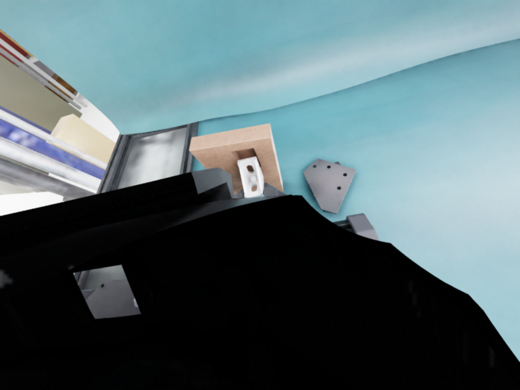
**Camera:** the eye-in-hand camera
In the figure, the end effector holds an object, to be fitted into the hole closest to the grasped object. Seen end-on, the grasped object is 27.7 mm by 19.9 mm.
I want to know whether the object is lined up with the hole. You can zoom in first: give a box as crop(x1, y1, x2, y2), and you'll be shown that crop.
crop(180, 120, 280, 220)
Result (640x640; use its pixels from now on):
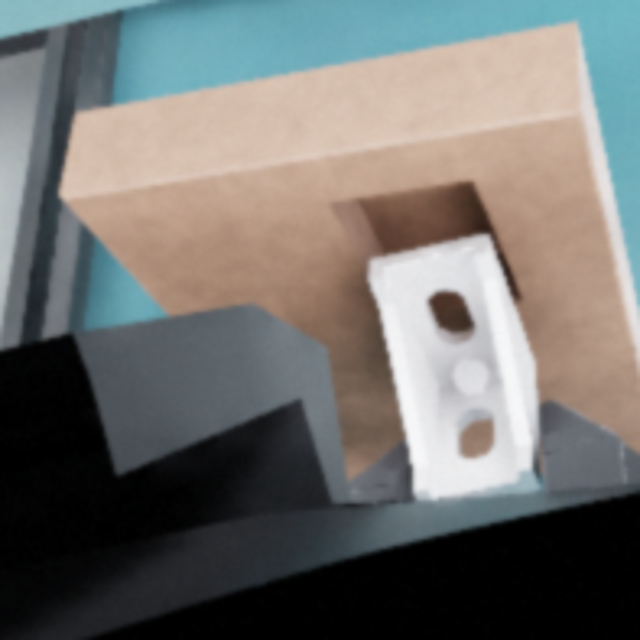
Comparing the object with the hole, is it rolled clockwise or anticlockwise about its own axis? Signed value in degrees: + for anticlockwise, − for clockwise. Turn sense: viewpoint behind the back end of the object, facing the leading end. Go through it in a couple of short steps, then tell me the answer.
Across its leading end, its midline runs from [395, 328] to [514, 301]
Matched to the hole, that would run from [394, 327] to [515, 303]
So it's rolled about 2° anticlockwise
=> 2
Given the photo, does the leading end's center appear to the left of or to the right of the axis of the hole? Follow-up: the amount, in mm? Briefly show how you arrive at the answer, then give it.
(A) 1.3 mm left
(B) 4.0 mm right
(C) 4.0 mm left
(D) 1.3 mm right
Leading end at [454, 315], hole at [429, 255]
Gap along the axis ≈ 6.6 mm
Pushed straight in, it lands at [454, 280]
Its miss has a component of 25.6 px to the right
Scale that way ≈ 6.33 px/mm
Offset = 25.6 / 6.33 = 4.0 mm
=> B
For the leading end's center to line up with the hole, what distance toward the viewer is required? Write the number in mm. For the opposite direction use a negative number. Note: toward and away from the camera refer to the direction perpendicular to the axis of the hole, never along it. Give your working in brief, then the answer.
Leading end at [454, 315], hole at [429, 255]
Gap along the axis ≈ 6.6 mm
Pushed straight in, it lands at [454, 280]
Its miss has a component of 25.1 px away from the viewer
Scale that way ≈ 3.75 px/mm
Offset = 25.1 / 3.75 = 6.7 mm
=> 6.7
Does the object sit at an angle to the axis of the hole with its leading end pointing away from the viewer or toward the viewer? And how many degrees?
Away, 17 degrees
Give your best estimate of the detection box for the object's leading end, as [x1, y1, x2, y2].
[365, 230, 535, 389]
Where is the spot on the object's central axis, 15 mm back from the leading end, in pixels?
[454, 379]
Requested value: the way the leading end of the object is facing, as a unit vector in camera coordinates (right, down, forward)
[-0.04, -0.74, 0.67]
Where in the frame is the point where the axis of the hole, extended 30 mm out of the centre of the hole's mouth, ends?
[425, 425]
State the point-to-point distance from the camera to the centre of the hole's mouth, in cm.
17.7 cm
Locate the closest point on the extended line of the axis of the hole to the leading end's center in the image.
[428, 290]
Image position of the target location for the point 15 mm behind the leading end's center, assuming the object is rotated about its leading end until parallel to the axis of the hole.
[453, 398]
